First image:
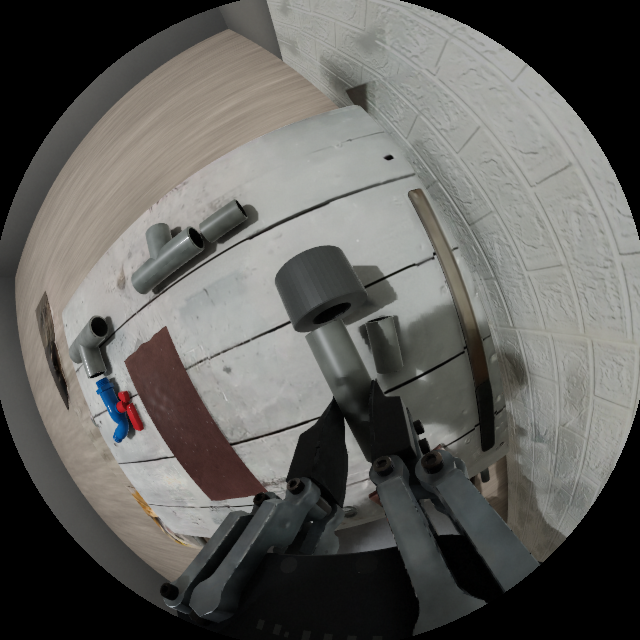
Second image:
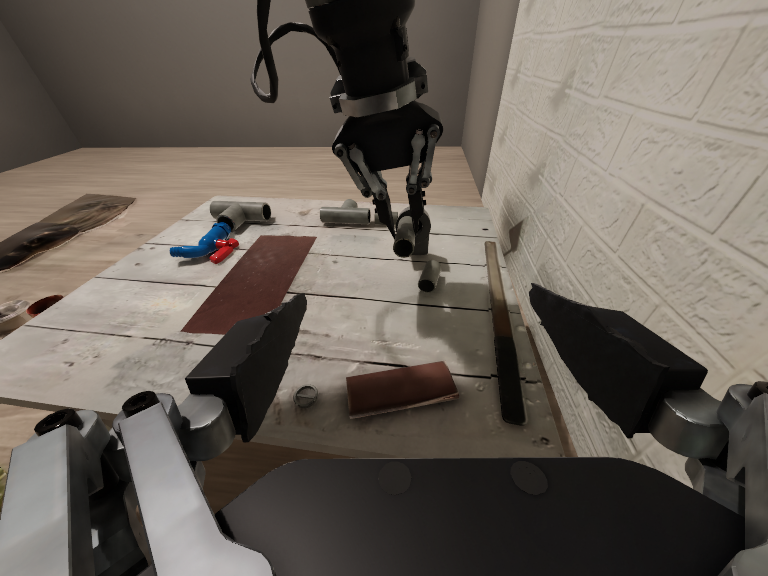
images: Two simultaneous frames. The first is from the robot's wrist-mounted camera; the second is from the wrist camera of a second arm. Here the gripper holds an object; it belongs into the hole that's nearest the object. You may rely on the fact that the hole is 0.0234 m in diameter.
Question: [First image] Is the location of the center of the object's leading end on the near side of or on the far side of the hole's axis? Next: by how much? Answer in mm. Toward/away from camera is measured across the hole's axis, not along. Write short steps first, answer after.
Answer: Leading end at x=323, y=328, hole at x=331, y=313
Gap along the axis ≈ 6.0 mm
Pushed straight in, it lands at x=318, y=318
Its miss has a component of 1.8 px to the near side
Scale that way ≈ 0.51 px/mm
Offset = 1.8 / 0.51 = 3.5 mm
Final answer: Near side, 3.5 mm
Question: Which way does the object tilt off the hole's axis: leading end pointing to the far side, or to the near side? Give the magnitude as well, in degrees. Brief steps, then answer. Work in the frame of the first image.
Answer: If it were straight, the object would be seen about 76° from end-on
It's seen about 83° from end-on
Its back end leans 83 - 76 = 7° to the far side, so its leading end points to the near side
Final answer: Near side, 7 deg
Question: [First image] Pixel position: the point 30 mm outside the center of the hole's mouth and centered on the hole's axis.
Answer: x=356, y=363
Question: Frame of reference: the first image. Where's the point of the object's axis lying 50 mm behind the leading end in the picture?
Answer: x=364, y=412
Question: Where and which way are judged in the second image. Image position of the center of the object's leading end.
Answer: x=407, y=224
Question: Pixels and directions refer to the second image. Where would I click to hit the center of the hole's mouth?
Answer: x=413, y=227
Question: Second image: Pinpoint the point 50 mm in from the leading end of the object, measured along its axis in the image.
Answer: x=405, y=238
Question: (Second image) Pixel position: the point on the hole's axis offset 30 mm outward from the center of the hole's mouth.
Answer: x=412, y=232
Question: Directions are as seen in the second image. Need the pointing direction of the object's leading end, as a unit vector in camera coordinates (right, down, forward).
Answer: [0.12, -0.50, 0.86]
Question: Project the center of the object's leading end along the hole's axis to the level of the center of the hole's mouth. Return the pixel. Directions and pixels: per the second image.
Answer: x=407, y=223
